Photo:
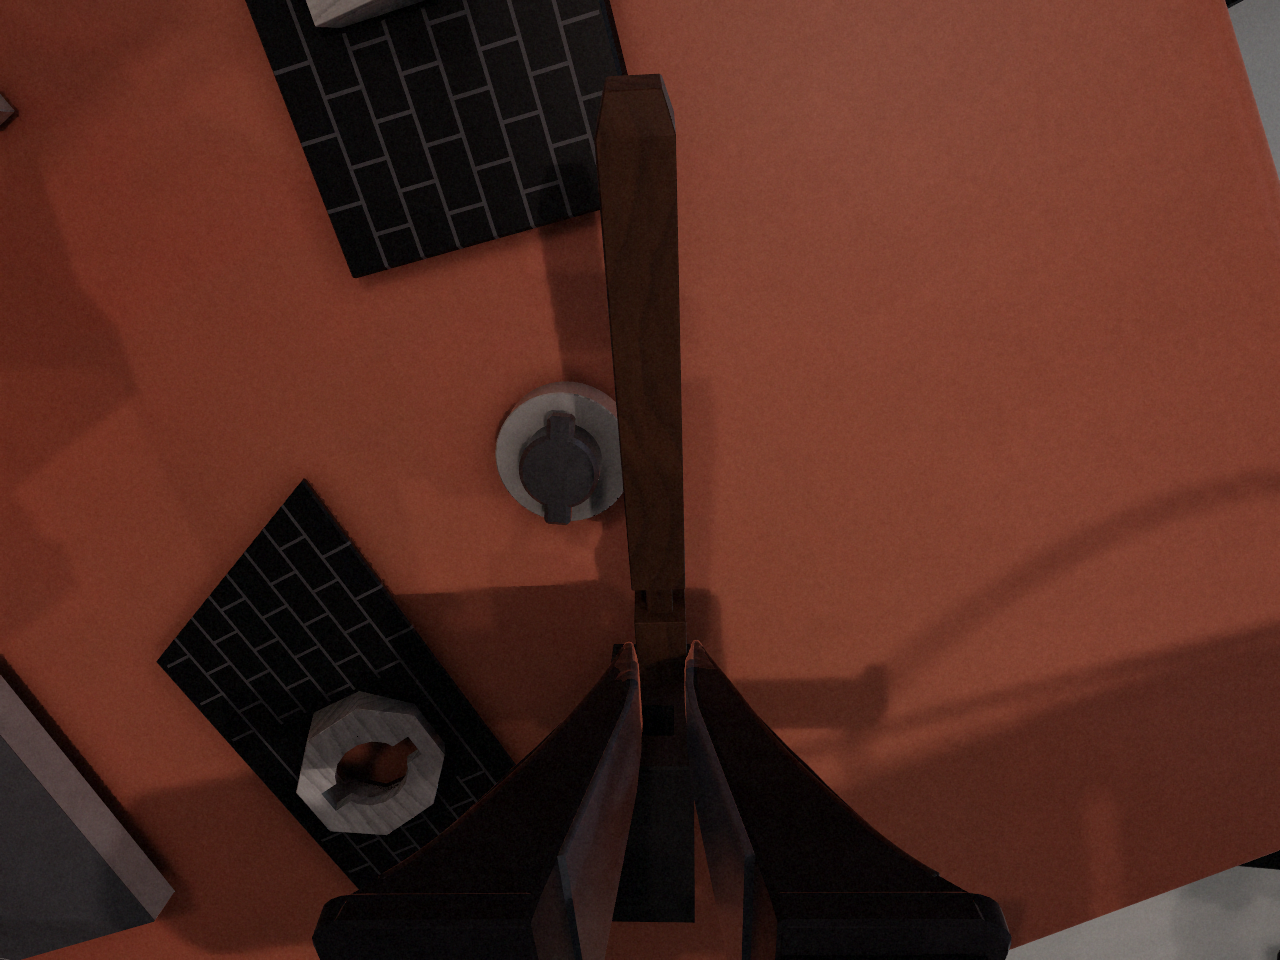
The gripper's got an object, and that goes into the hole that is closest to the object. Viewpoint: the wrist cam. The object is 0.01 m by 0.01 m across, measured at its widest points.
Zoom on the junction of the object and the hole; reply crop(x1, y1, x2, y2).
crop(440, 440, 900, 900)
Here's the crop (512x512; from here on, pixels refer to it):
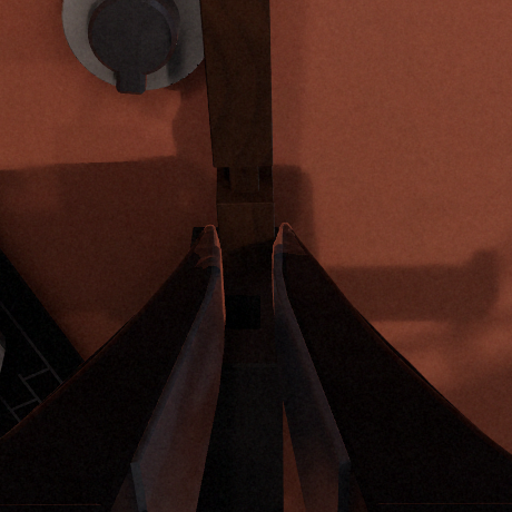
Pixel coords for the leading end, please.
(248, 250)
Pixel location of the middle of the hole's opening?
(234, 311)
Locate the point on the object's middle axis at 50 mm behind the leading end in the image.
(238, 51)
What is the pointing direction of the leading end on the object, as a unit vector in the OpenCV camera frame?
[0.05, 0.77, 0.64]
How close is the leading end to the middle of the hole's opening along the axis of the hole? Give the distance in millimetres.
21.6 mm
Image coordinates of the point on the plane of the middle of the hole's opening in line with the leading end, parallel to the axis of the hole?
(250, 341)
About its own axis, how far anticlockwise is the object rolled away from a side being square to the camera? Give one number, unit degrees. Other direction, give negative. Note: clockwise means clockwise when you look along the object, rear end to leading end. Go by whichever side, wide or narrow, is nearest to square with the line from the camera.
-2
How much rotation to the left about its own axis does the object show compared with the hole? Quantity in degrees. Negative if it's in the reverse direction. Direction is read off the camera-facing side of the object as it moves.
-1
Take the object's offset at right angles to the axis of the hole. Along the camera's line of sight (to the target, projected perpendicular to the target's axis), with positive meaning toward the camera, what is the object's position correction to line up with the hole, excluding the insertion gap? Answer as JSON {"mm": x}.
{"mm": -9.3}
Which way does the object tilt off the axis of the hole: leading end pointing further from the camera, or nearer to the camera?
Further
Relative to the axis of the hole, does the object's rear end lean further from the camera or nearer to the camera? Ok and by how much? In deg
Nearer, 18 degrees
